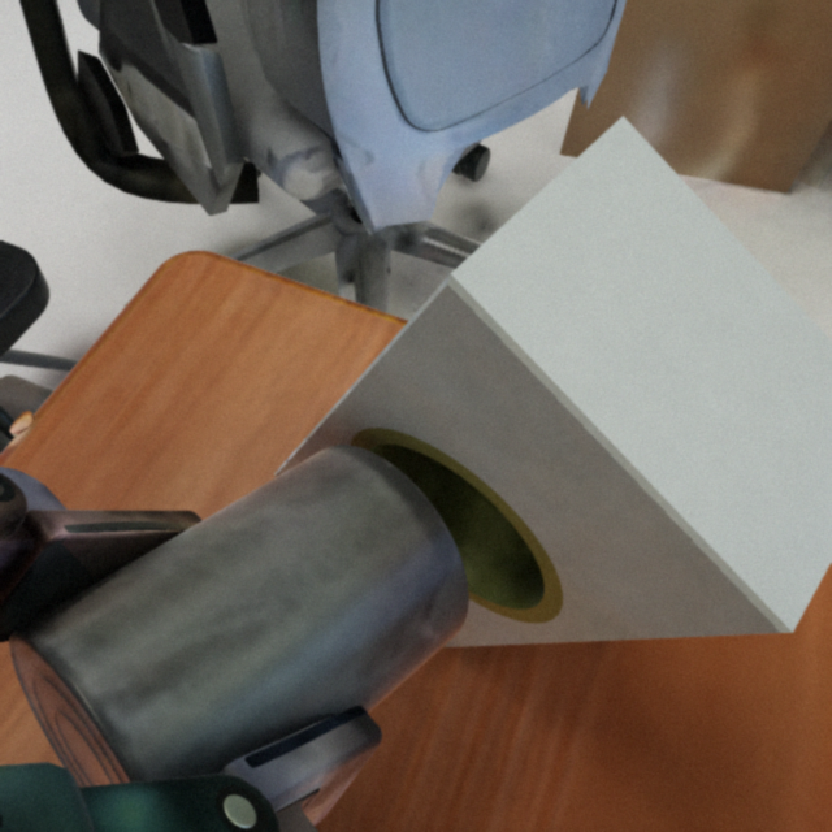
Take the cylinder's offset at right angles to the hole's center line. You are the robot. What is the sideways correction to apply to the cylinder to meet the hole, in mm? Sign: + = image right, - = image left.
+7.7 mm
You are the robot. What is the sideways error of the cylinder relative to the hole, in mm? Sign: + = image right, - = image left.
-7.7 mm
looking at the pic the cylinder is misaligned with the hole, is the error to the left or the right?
to the left
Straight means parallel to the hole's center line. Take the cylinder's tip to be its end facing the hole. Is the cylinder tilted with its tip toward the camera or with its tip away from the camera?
It's tilted 15° with its tip away from the camera.
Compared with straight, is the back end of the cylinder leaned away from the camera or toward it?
Toward the camera
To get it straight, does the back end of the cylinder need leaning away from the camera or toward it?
Away from the camera
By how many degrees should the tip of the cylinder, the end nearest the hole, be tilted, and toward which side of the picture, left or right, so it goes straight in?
10° to the left
